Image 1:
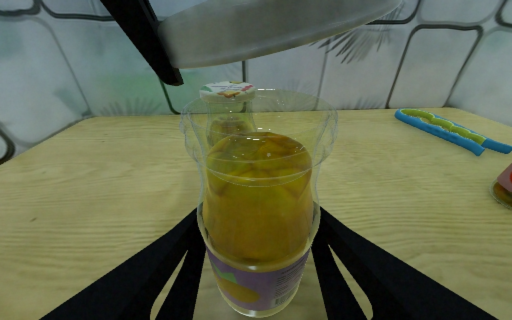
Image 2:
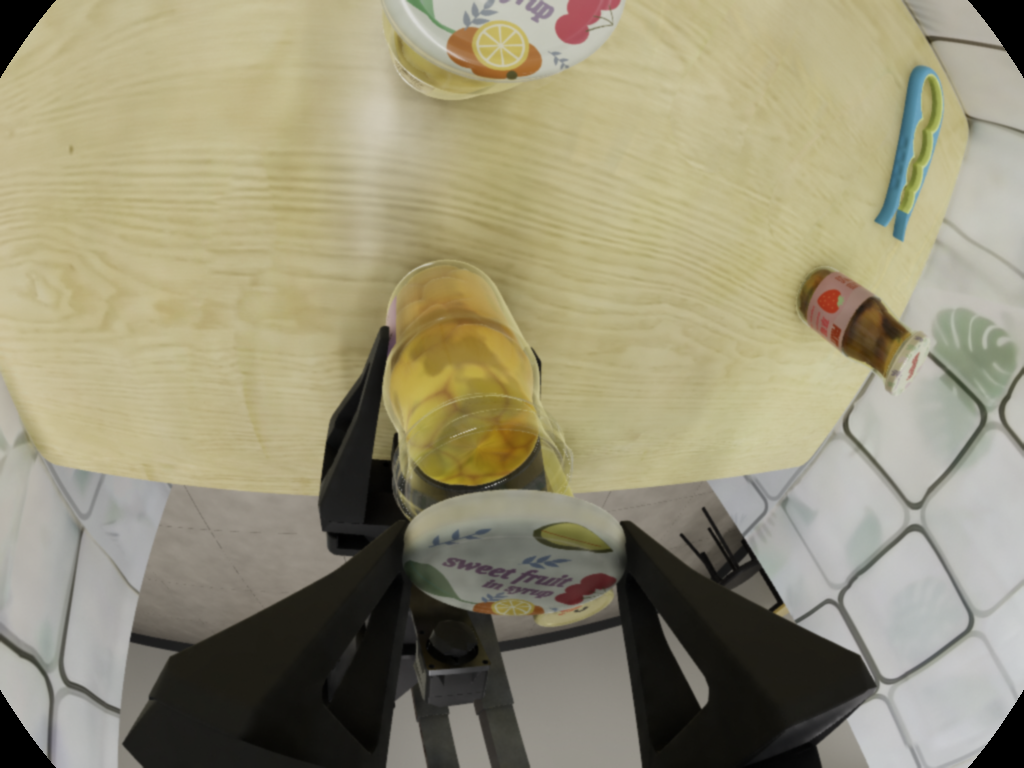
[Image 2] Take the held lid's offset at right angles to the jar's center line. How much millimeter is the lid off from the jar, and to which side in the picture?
2.8 mm to the right
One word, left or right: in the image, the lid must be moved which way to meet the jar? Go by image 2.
left
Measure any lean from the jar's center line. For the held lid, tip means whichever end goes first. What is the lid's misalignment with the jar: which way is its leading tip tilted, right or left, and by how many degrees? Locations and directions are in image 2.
Right, 14 degrees
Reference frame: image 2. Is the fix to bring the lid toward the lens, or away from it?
Toward the lens, 1.9 mm.
